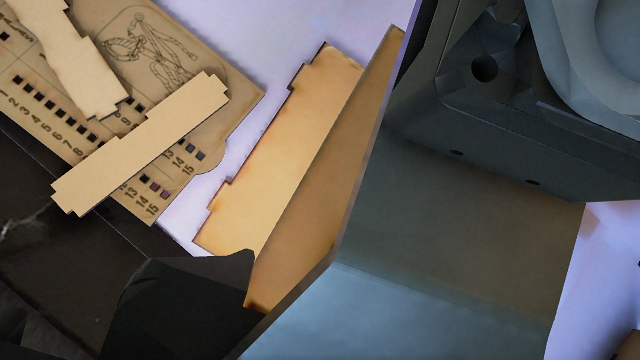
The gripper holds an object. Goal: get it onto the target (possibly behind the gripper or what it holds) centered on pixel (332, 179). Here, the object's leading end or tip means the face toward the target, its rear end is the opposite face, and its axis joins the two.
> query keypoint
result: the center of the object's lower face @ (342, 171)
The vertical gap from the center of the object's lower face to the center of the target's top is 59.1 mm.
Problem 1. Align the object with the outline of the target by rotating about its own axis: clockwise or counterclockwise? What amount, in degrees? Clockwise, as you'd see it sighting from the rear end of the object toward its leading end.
Clockwise, 1°
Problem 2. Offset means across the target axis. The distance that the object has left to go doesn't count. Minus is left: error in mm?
-10.1 mm
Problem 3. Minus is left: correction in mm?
10.1 mm
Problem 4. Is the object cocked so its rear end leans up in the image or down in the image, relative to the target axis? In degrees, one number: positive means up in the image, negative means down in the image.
+5
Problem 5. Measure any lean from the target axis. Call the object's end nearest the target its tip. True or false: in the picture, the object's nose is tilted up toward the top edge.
False
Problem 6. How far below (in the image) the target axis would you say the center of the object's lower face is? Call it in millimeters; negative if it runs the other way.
+9.3
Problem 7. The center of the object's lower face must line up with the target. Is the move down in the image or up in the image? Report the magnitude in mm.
Up, 9.3 mm
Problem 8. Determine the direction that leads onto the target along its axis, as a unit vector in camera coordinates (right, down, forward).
[-0.21, 0.19, 0.96]
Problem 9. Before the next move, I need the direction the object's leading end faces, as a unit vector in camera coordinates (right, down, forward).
[-0.23, 0.28, 0.93]
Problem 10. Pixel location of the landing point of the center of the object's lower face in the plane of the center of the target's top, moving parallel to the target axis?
(312, 197)
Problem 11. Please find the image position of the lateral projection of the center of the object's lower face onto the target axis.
(368, 148)
